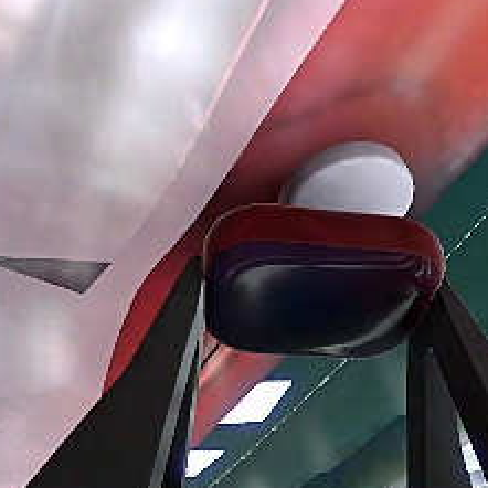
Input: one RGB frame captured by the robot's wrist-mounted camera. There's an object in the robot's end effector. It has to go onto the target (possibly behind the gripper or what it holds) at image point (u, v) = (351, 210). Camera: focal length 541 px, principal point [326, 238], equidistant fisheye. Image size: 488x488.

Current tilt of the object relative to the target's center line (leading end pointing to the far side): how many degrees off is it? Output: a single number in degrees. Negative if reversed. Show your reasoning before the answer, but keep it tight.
Leading end at [316, 265]
10 mm back along its center line: [317, 308]
If it were straight, that would be at [331, 306]
The difference has a component of 2.1 px to the near side
At about 2.69 px/mm, that's 2.1 / 2.69 = 0.8 mm
Its back end leans asin(0.8 / 10) = 5° that way, so its leading end points to the far side
Final answer: 5
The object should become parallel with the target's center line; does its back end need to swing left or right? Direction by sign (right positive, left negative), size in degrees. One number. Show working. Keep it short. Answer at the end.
Leading end at [316, 265]
10 mm back along its center line: [317, 308]
If it were straight, that would be at [331, 306]
The difference has a component of 13.2 px left
At about 5.31 px/mm, that's 13.2 / 5.31 = 2.5 mm
Its back end leans asin(2.5 / 10) = 14° that way, so its leading end points right
Final answer: 14
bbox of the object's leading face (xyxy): [214, 192, 440, 318]
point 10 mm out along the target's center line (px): [367, 245]
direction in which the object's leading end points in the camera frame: [-0.04, -0.77, 0.64]
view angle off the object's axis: 53 degrees
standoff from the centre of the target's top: 11.5 mm
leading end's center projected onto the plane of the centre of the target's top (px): [300, 223]
